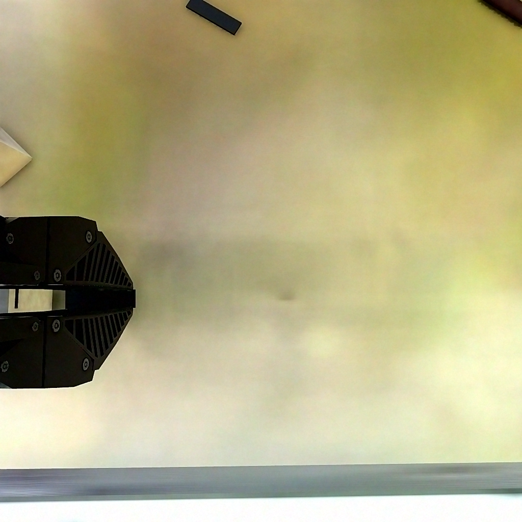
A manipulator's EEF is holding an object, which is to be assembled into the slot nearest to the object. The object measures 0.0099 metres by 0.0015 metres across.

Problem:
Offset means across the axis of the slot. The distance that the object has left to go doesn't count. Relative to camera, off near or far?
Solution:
Far
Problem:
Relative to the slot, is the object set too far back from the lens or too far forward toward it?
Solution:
Too far back from the lens, 3.8 mm.
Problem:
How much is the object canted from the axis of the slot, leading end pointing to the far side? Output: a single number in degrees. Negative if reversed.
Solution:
+3
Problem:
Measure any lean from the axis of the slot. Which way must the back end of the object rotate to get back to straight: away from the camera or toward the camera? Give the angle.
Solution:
Away from the camera, 3°
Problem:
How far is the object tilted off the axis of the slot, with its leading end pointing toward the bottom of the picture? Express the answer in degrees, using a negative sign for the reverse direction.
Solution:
+1
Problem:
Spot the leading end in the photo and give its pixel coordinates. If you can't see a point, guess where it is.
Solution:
(65,299)
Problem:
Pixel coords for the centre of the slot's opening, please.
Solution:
(16,296)
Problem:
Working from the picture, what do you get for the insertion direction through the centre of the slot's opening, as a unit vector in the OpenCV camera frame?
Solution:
[-1.00, 0.00, -0.03]
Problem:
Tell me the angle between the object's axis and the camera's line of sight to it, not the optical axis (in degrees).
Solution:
61 deg
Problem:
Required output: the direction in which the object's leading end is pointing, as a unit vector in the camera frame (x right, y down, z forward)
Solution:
[-1.00, 0.02, 0.03]
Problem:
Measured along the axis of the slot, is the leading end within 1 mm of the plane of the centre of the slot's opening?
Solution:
no
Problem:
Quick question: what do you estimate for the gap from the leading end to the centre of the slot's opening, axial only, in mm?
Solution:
23.9 mm
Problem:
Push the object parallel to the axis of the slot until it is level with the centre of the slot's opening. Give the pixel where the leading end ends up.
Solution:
(20,299)
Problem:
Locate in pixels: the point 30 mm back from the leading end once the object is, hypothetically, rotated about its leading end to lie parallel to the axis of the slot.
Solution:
(121,299)
